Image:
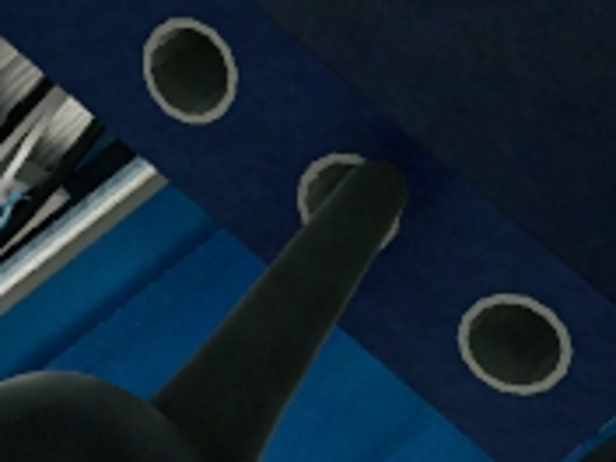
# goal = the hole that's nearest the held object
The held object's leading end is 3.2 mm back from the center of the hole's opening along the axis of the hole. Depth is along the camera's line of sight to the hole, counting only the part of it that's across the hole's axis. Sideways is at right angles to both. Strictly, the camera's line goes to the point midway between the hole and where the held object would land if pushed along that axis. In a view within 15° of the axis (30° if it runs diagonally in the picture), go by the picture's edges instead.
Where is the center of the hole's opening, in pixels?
[347, 205]
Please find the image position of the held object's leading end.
[376, 189]
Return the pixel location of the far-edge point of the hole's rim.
[319, 232]
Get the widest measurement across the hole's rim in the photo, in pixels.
92 px
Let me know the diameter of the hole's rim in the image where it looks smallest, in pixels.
78 px
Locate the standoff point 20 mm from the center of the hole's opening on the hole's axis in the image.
[265, 280]
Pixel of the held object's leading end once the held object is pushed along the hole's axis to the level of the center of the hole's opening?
[388, 177]
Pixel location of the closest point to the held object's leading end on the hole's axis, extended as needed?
[335, 216]
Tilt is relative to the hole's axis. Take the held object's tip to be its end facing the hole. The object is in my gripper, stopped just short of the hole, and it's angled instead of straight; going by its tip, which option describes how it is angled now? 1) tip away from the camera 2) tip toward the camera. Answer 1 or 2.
1
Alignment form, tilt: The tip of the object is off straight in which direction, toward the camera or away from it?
The tip is off straight by 3° away from the camera.
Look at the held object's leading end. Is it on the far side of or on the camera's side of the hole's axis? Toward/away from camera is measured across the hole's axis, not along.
camera's side
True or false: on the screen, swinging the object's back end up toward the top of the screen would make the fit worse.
False
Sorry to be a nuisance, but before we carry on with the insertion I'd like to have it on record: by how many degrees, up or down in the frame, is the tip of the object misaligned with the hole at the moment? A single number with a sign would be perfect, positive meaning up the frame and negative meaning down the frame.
+7°
